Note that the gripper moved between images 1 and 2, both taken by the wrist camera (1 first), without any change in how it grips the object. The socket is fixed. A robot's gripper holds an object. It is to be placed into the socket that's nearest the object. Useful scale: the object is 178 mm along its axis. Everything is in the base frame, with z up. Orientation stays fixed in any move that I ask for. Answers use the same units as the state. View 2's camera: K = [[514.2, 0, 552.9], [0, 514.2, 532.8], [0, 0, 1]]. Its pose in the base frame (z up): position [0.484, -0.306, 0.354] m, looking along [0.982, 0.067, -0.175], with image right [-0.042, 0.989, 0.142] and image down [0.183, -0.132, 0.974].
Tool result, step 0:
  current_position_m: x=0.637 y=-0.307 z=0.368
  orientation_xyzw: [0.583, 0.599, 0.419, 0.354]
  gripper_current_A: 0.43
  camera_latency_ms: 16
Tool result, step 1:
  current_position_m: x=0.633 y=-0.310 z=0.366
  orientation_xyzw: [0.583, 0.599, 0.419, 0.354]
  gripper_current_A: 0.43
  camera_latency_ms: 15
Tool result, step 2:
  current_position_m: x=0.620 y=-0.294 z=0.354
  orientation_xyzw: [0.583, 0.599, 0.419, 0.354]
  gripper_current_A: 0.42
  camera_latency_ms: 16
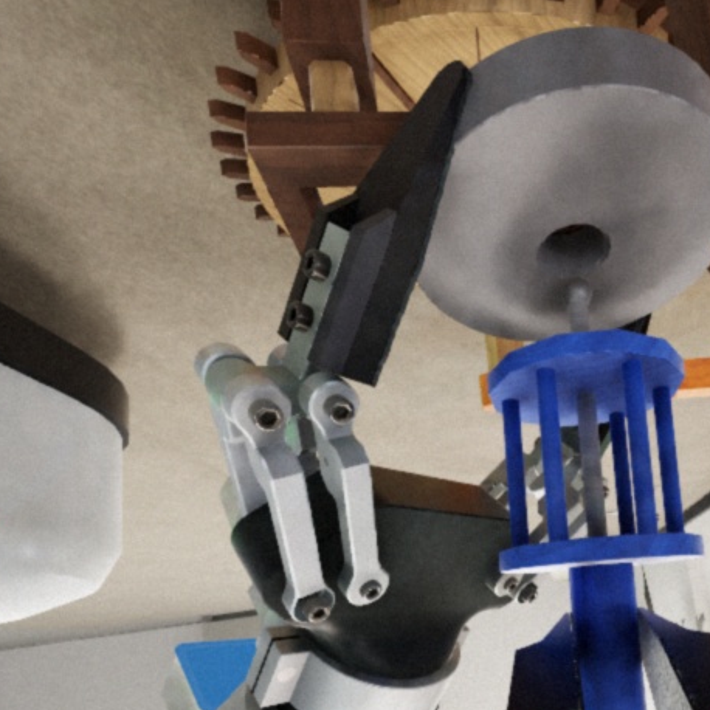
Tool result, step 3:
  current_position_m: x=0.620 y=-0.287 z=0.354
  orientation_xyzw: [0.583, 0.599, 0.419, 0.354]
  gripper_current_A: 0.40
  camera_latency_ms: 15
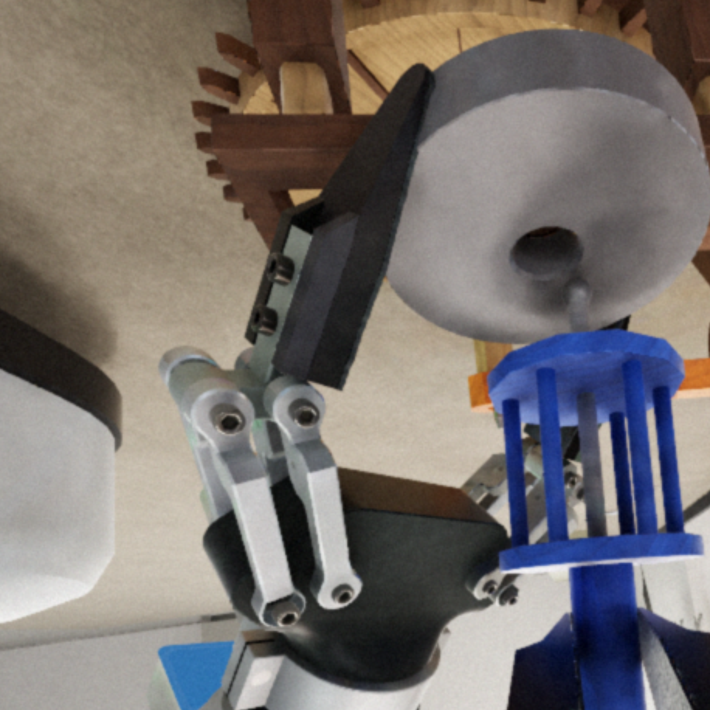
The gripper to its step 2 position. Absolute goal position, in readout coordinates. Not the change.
x=0.620 y=-0.294 z=0.354
